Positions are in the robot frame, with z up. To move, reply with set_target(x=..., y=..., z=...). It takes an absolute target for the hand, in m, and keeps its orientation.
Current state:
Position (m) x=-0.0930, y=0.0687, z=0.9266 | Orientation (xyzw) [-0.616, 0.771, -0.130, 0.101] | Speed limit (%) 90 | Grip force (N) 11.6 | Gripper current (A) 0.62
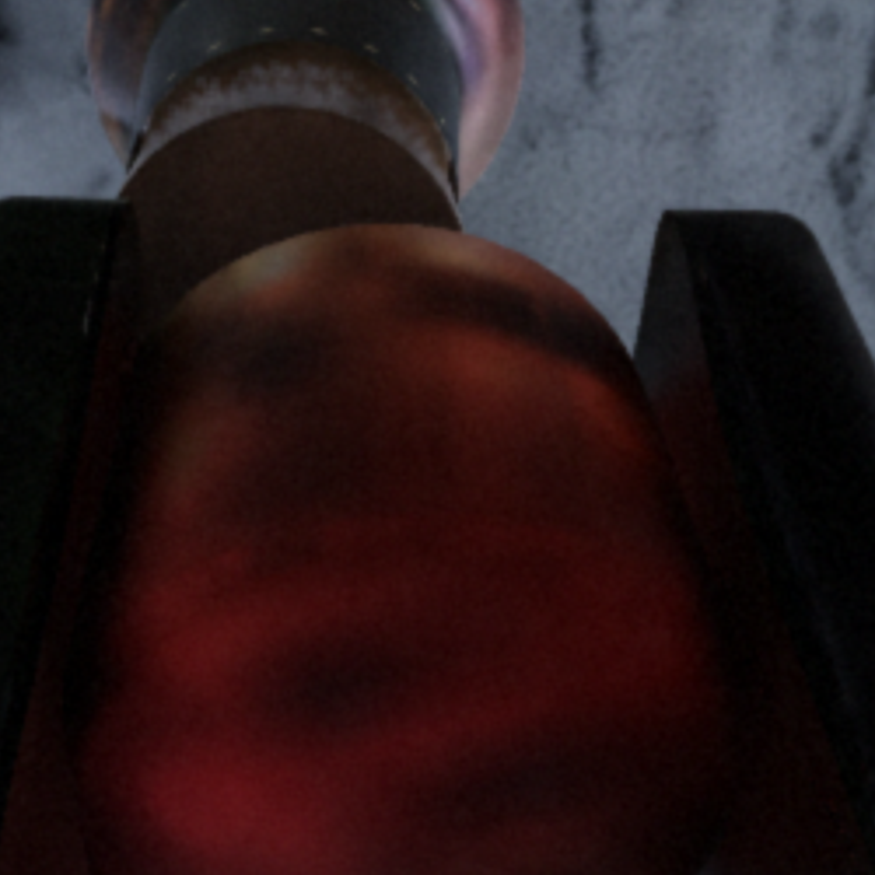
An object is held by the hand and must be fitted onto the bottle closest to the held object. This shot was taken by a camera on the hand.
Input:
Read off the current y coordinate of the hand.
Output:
0.0687
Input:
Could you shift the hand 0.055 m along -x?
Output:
set_target(x=-0.1480, y=0.0687, z=0.9266)
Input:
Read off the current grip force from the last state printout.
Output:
11.6 N
